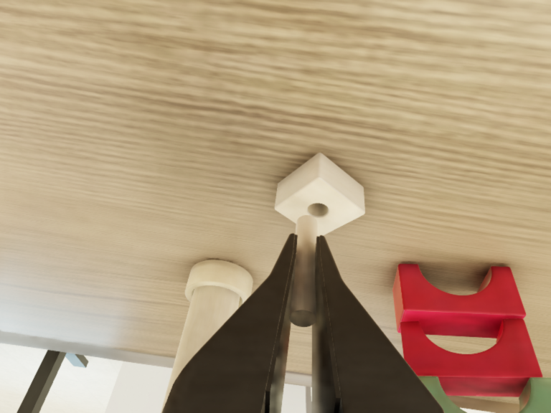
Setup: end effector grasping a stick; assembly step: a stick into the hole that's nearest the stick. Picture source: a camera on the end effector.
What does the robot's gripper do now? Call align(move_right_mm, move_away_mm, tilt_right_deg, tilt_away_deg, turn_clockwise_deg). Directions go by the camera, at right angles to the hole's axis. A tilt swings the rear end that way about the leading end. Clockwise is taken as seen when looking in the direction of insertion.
align(4.4, 3.5, -1, 11, 0)
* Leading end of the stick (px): [306, 222]
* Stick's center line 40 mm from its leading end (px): [303, 297]
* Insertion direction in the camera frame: [0.10, -0.75, 0.66]
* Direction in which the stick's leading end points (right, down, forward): [0.09, -0.61, 0.79]
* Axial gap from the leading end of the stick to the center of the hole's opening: 10.0 mm
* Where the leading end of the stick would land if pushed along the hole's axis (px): [308, 205]
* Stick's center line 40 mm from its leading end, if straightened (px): [301, 310]
